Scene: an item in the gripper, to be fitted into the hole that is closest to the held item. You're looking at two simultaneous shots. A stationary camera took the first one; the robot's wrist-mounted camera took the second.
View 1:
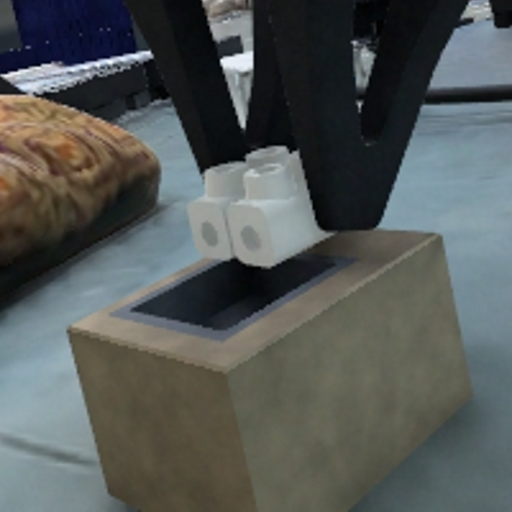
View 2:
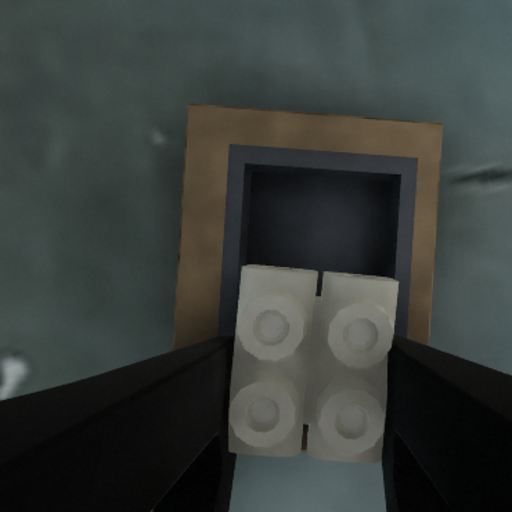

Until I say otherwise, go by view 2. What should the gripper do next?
Twist the item 2° counterclockwise, as seen from its rear end. Shift the item 13.8 mm toward the top of the picture. Then push it straight in.
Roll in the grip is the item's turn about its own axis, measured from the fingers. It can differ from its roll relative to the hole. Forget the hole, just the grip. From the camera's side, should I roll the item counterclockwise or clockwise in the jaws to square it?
counterclockwise
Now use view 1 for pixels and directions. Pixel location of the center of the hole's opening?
(233, 287)
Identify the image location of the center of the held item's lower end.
(282, 238)
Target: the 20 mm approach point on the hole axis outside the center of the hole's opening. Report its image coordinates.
(207, 173)
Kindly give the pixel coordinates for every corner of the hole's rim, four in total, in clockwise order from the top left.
(127, 310), (239, 252), (338, 263), (224, 331)
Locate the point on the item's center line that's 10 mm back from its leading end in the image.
(271, 184)
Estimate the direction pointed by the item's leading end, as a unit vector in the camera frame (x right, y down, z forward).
[0.21, 0.97, 0.13]
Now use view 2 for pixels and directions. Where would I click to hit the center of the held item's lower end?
(313, 349)
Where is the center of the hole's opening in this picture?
(318, 256)
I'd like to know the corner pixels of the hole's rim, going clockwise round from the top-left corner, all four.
(244, 163), (401, 174), (390, 347), (233, 339)
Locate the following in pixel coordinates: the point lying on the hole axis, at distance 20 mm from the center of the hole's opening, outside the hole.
(319, 260)
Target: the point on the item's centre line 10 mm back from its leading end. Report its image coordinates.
(312, 365)
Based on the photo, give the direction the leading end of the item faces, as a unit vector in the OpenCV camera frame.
[-0.05, -0.01, 1.00]
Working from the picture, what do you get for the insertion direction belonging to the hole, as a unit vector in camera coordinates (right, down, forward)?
[-0.06, -0.01, 1.00]
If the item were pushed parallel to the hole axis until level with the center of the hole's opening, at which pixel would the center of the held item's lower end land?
(313, 345)
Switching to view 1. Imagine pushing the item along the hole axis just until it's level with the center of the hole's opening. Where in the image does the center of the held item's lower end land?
(287, 257)
